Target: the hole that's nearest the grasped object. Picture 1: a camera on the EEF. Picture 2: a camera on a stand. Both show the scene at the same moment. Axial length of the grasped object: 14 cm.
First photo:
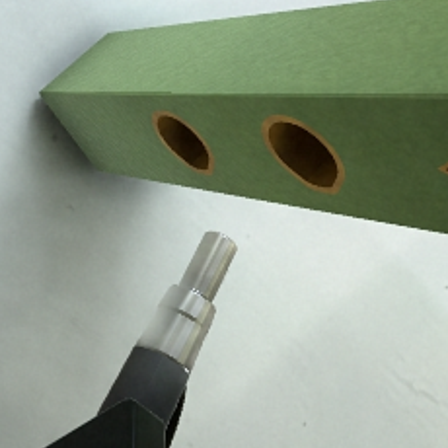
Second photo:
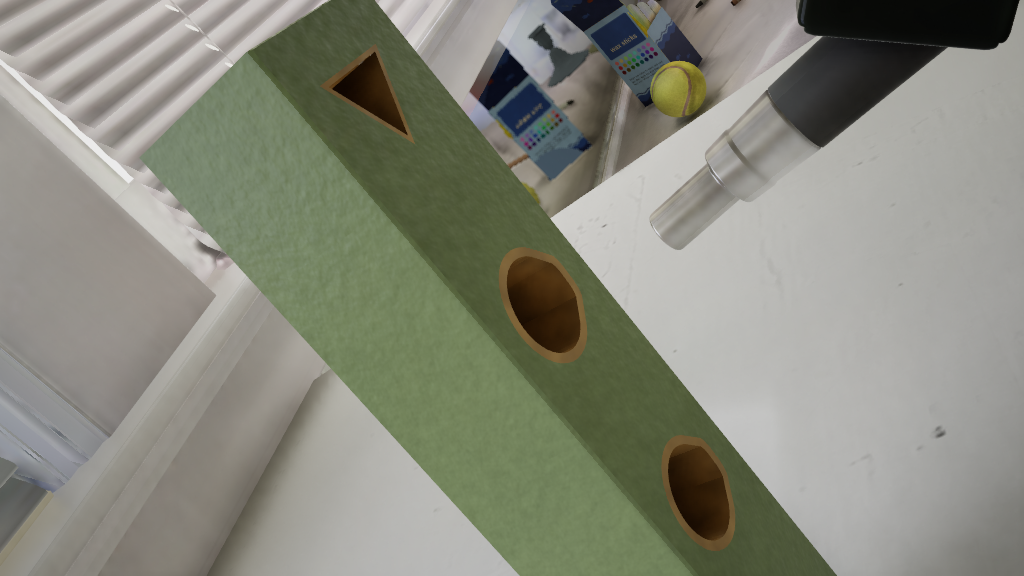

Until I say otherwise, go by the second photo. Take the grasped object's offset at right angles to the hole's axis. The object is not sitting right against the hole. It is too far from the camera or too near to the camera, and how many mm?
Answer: Too near to the camera, by 2 mm.
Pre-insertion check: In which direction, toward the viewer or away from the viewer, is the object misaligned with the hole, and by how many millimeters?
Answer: Toward the viewer, 2 mm
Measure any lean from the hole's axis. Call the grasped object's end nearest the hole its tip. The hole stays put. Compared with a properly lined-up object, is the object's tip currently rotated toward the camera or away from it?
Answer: The tip is rotated 8° toward the camera.
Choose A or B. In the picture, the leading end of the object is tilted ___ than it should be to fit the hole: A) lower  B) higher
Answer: A
